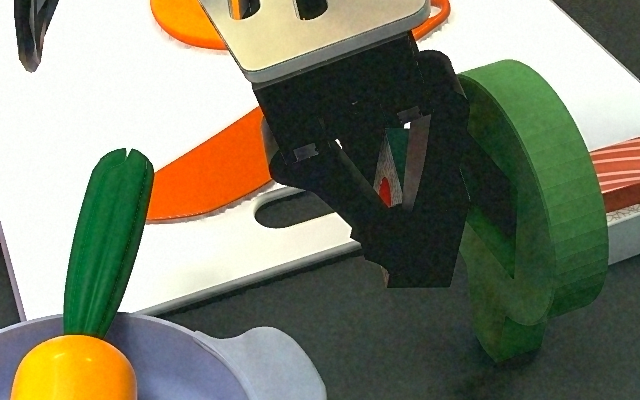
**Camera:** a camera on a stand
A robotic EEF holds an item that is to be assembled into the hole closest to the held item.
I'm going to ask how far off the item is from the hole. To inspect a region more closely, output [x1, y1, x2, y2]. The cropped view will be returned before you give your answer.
[340, 60, 640, 360]
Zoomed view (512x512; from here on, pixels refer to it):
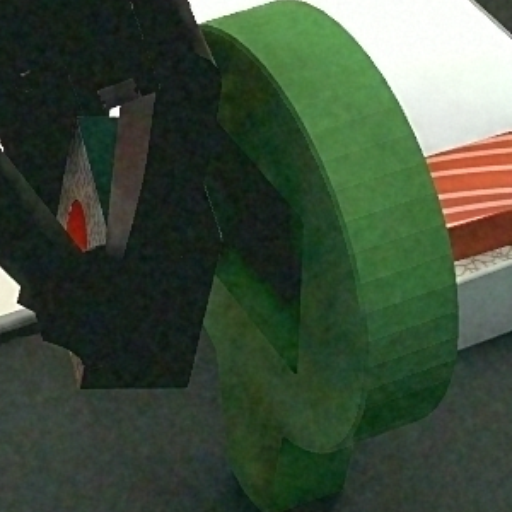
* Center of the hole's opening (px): (250, 241)
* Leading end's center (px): (185, 252)
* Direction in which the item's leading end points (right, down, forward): [0.99, 0.00, 0.16]
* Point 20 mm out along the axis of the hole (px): (152, 273)
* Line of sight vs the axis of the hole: 68.3 deg
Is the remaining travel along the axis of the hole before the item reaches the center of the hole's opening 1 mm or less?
No
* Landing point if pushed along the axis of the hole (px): (241, 233)
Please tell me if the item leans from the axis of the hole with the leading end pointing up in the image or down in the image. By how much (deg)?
17.9 deg down
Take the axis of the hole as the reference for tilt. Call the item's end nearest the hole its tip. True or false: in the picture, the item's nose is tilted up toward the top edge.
False
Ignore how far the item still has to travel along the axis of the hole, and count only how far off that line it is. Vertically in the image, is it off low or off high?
High
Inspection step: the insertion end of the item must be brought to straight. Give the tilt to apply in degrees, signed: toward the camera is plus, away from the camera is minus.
-4.0°
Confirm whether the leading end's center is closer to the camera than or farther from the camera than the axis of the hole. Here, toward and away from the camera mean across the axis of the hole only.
Farther
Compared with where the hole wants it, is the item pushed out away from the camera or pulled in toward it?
Pushed out
